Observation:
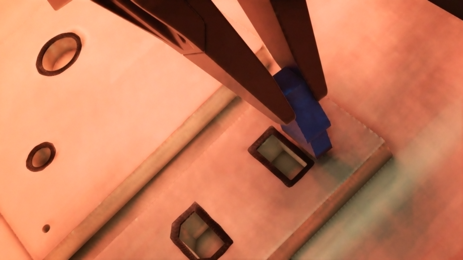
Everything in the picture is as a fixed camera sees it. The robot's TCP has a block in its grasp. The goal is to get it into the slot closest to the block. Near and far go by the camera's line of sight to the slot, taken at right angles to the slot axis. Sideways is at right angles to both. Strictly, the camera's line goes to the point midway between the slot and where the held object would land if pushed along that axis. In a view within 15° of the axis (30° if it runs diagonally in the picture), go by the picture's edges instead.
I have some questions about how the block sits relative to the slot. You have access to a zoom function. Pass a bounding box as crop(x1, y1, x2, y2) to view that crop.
crop(200, 10, 390, 200)
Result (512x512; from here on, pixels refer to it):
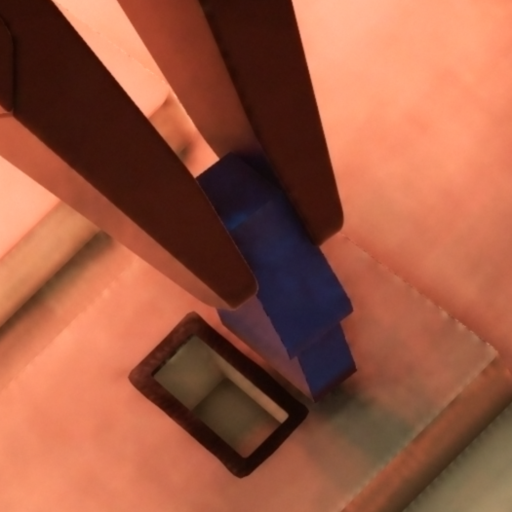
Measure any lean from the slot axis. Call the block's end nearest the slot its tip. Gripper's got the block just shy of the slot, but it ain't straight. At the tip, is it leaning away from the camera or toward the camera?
Toward
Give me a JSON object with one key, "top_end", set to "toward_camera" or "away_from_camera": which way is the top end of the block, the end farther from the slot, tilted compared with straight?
{"top_end": "away_from_camera"}
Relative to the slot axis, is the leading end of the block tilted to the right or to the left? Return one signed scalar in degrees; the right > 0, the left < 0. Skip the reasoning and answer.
-9
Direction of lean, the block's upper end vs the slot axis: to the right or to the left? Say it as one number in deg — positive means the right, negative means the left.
9
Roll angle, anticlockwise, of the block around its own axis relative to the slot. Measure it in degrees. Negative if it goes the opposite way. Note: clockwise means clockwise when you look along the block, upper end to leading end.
-1
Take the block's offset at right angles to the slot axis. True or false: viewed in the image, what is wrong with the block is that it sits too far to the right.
True
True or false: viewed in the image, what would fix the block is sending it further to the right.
False
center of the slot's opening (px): (218, 394)
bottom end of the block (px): (288, 346)
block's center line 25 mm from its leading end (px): (232, 203)
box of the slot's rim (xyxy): [148, 331, 291, 460]
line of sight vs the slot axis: 38°
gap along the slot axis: 4.7 mm
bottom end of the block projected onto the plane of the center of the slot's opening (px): (302, 366)
